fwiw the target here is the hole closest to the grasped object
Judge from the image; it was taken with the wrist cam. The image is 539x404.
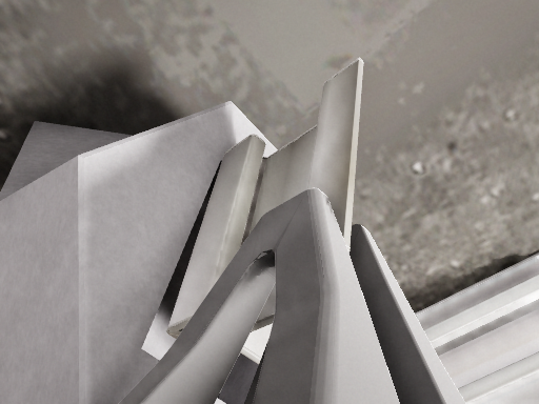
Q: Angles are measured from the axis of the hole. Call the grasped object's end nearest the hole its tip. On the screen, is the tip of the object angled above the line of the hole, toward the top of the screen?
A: No
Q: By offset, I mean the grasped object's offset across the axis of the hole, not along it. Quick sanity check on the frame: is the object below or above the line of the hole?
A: Above
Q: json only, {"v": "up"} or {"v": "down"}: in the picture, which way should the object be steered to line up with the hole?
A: {"v": "down"}
